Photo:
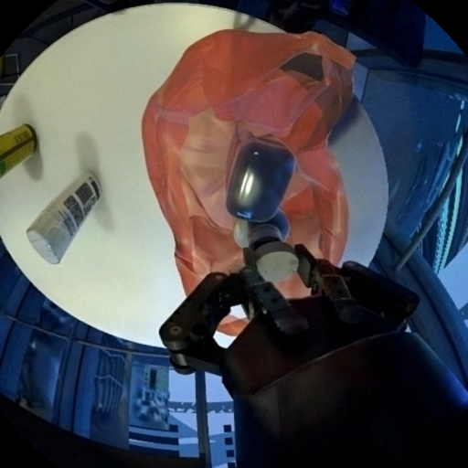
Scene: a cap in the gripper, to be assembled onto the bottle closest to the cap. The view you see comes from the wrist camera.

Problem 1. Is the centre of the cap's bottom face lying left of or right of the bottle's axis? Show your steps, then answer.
Leading end at (273, 259), bottle at (266, 249)
Gap along the axis ≈ 12.9 mm
Pushed straight on, it lands at (270, 248)
Its miss has a component of 4.4 px right
Scale that way ≈ 1.11 px/mm
Offset = 4.4 / 1.11 = 4.0 mm
Final answer: Right

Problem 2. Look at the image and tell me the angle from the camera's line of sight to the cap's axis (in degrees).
47

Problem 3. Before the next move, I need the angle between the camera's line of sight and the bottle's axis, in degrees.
48

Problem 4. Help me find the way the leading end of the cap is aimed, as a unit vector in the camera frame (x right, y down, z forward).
[-0.04, -0.61, 0.79]
